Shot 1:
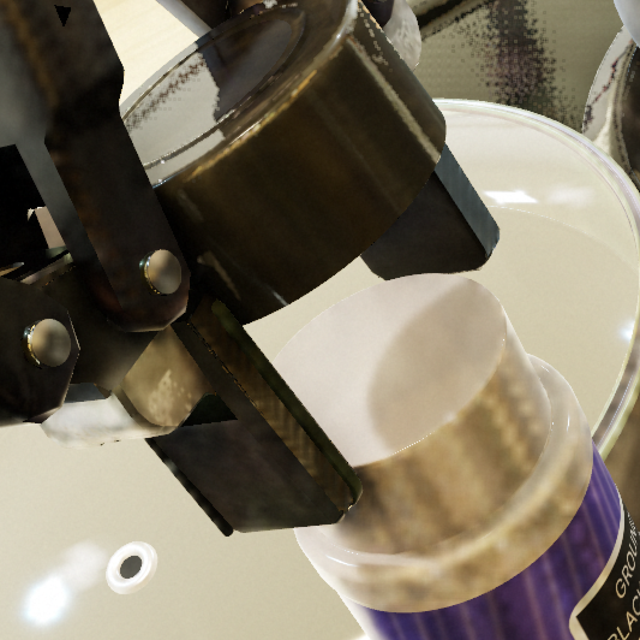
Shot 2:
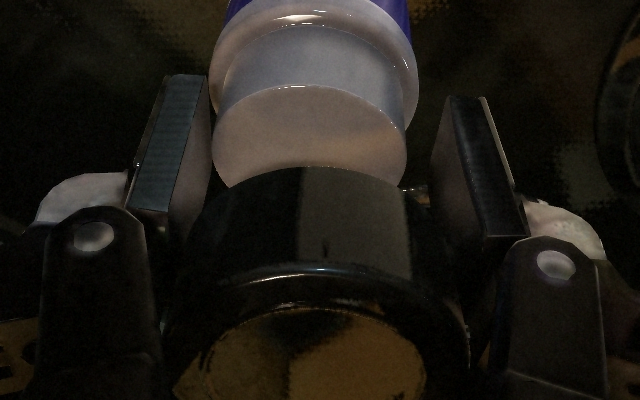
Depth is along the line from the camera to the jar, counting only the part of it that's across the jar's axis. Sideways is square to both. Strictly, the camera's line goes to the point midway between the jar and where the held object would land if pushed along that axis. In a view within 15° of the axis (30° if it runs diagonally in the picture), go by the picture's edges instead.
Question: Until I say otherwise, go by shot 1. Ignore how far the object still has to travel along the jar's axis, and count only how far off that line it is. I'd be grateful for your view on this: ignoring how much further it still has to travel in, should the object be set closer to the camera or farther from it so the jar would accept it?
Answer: closer
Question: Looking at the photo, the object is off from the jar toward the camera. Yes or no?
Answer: No
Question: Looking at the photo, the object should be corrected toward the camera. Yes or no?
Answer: Yes
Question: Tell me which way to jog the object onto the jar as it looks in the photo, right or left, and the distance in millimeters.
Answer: Left, 2 millimeters
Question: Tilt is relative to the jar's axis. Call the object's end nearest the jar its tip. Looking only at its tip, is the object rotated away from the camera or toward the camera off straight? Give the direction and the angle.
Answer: Toward the camera, 9°
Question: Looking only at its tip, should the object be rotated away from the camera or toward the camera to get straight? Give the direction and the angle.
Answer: Away from the camera, 9°
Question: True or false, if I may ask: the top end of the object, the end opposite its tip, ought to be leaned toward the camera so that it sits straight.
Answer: True
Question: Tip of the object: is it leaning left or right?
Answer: Right.
